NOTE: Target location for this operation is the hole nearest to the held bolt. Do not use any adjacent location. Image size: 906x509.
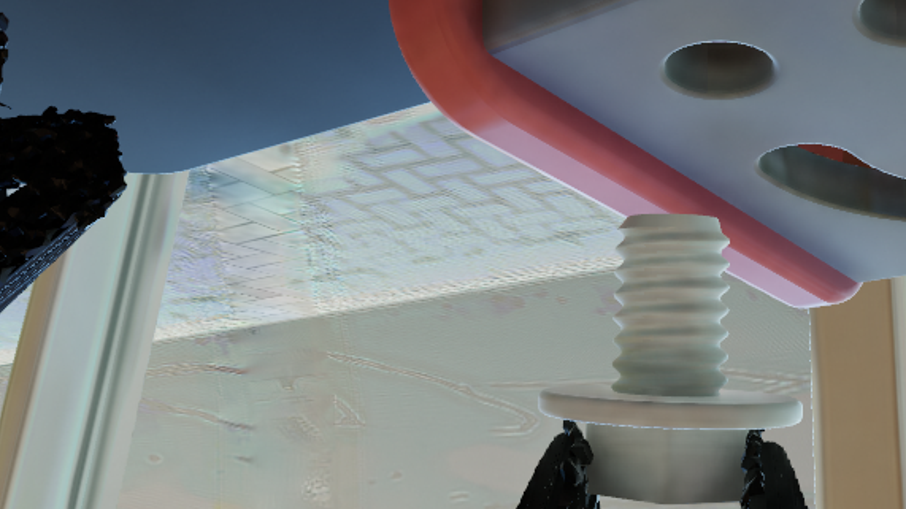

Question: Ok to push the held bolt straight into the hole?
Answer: Not yet. Tilt the held bolt's rear end 15° towards the camera, pivoting on its leading end. Shift the held bolt 6.3 mm right and 2.3 mm away from the camera. Then slide it straight in.
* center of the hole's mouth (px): (718, 70)
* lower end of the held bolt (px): (670, 218)
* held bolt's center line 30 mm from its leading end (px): (665, 448)
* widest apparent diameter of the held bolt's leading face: 102 px
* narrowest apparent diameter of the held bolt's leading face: 10 px
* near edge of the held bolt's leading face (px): (668, 213)
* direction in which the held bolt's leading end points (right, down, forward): [0.03, -0.99, 0.13]
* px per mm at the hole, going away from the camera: 3.4
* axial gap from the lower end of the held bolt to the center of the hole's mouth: 23.6 mm
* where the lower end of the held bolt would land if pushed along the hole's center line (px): (673, 62)
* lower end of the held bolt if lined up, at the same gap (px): (717, 225)
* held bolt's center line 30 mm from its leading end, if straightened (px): (664, 446)
